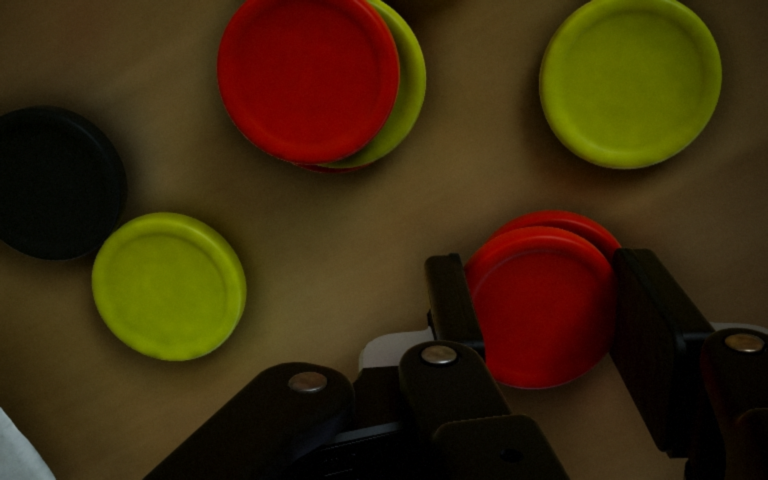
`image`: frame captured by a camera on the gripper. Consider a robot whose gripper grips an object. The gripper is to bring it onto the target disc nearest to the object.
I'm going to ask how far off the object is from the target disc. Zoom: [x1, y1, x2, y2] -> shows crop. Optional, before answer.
[310, 60, 720, 470]
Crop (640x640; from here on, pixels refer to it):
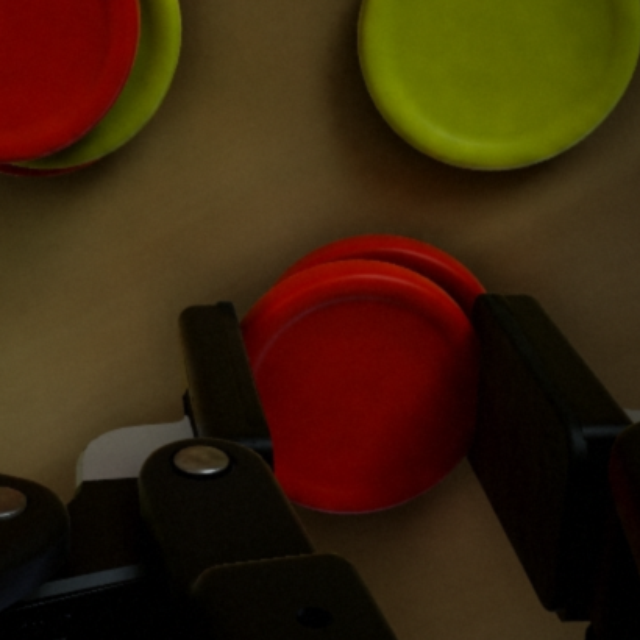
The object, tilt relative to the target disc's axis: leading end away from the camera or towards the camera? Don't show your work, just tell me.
towards
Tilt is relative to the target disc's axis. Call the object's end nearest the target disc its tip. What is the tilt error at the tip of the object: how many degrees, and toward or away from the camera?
2° toward the camera
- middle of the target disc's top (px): x=377, y=367
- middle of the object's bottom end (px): x=349, y=379
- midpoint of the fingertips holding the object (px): x=349, y=369
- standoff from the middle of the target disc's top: 4.2 mm
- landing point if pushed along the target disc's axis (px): x=347, y=366
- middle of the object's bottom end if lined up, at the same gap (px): x=379, y=380
